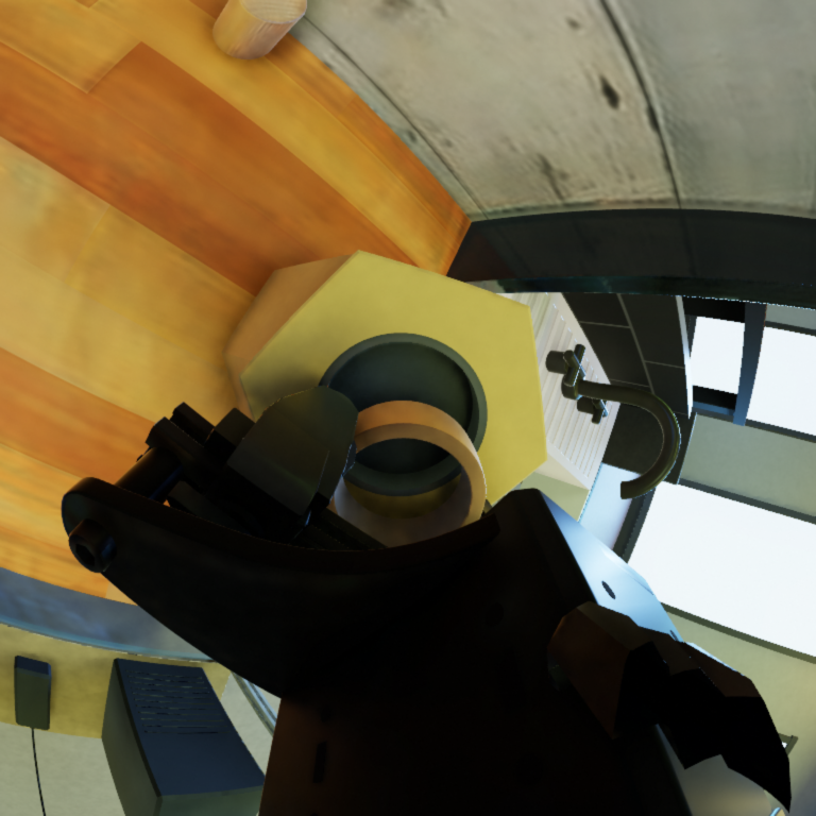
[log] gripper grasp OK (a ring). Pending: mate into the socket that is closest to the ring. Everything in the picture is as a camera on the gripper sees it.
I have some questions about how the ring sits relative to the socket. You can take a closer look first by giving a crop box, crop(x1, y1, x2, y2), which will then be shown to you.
crop(220, 200, 600, 580)
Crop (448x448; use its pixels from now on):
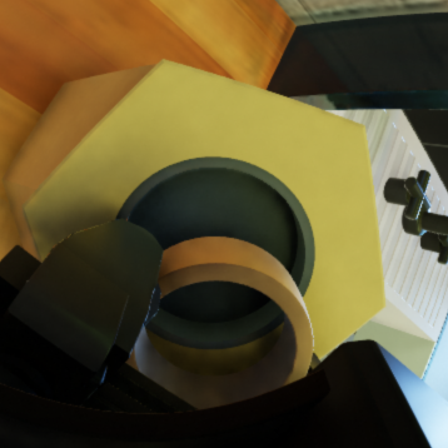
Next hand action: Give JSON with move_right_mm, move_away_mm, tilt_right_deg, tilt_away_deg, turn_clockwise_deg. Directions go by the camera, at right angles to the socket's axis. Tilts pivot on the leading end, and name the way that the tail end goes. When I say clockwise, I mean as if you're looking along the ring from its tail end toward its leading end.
{"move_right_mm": 0.3, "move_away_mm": -13.4, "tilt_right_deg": 1, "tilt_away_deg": 0, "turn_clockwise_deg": 0}
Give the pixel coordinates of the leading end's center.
[214, 318]
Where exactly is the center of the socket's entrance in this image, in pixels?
[212, 260]
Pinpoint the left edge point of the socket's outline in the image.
[119, 265]
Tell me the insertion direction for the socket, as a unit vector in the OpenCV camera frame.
[-0.04, -0.34, 0.94]
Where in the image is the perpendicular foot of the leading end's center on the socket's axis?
[212, 264]
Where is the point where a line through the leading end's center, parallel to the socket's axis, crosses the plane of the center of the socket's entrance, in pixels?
[213, 313]
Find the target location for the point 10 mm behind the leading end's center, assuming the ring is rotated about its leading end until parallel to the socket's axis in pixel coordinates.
[215, 341]
